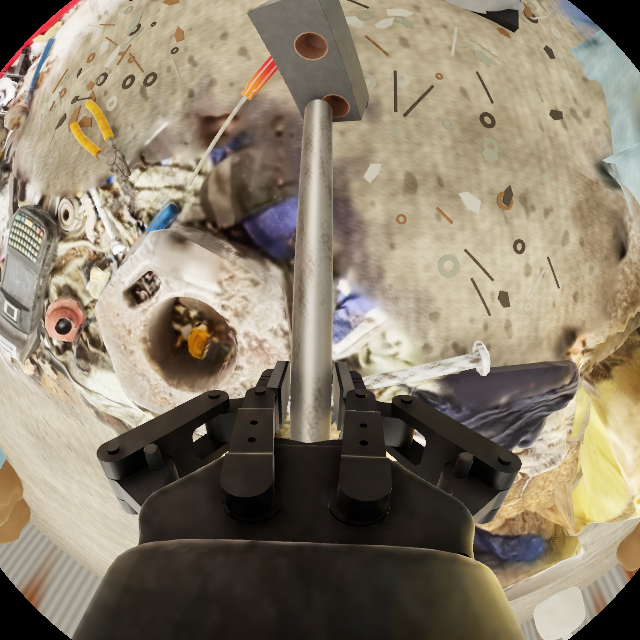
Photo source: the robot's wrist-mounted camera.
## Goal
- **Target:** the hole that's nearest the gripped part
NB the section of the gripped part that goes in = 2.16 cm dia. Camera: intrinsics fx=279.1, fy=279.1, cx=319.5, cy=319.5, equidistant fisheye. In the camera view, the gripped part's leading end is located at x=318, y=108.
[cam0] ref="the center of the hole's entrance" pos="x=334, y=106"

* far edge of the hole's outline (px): x=330, y=115
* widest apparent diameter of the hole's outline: 28 px
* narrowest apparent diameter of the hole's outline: 21 px
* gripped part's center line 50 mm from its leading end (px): x=317, y=148
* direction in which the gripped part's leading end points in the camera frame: [0.02, -0.99, 0.17]
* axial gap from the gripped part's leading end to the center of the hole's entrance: 6 mm
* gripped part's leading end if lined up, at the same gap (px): x=333, y=109
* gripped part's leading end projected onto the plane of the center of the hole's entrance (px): x=320, y=105

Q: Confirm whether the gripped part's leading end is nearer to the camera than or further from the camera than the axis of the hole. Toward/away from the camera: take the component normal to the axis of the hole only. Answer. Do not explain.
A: further

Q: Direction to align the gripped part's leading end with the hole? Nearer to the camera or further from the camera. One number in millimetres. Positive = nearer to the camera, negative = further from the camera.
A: 5

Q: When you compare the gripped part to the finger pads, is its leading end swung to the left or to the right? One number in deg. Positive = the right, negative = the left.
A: -0.3

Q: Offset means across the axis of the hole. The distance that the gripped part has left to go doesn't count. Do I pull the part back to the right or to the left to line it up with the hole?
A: right

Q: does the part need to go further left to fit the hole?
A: no

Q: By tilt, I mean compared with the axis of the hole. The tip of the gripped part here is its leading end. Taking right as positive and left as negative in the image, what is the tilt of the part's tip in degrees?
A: -13.6°

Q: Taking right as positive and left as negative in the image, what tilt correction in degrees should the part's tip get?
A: 13.6°
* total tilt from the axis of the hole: 13.9°
